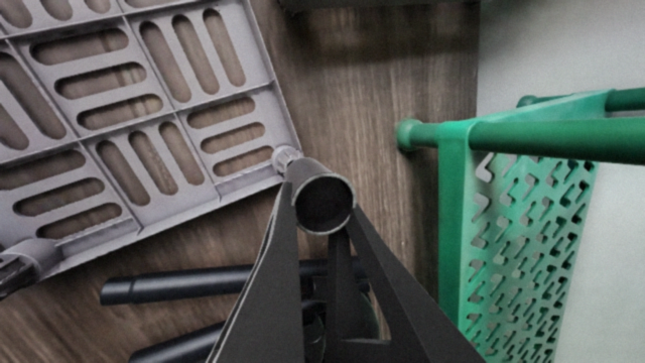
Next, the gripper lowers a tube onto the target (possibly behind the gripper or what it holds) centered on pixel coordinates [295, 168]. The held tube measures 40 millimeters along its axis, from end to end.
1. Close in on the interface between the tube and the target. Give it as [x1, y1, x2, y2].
[250, 140, 360, 250]
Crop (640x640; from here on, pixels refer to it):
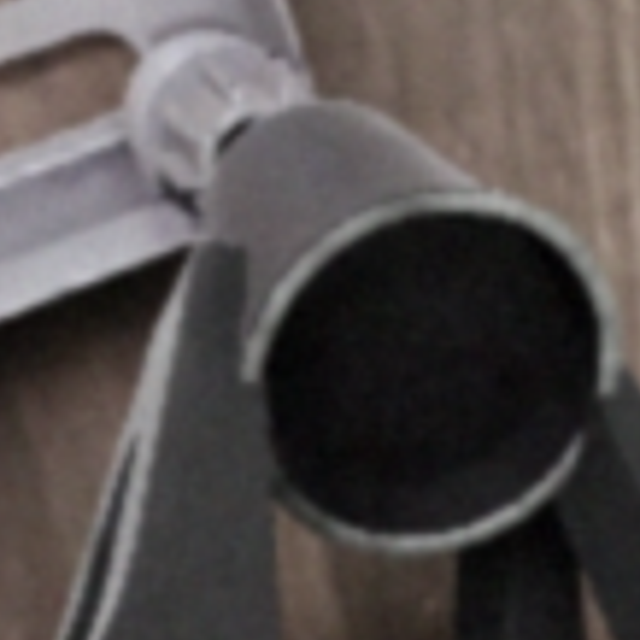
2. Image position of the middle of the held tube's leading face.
(317, 209)
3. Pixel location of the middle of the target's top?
(264, 164)
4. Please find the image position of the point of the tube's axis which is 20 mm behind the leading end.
(367, 281)
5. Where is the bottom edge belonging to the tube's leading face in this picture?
(317, 315)
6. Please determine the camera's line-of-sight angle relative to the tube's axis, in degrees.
22
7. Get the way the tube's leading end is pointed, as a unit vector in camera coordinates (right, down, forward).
[-0.29, -0.32, 0.90]
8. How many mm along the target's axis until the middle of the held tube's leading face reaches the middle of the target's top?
Can't tell exactly from this far: probably 15 to 30 mm. A closer look would settle it.
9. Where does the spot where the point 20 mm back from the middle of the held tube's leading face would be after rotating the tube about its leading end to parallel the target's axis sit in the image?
(374, 258)
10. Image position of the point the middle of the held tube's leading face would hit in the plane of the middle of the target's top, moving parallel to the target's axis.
(266, 165)
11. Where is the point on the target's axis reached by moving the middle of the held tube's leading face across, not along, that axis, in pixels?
(314, 208)
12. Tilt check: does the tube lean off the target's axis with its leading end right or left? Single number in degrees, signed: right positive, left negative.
2
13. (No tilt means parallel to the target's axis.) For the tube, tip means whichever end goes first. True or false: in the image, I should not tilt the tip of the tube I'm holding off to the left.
False
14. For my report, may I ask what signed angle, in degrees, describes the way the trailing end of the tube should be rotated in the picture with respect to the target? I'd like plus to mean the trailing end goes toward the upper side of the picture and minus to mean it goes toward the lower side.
+6°
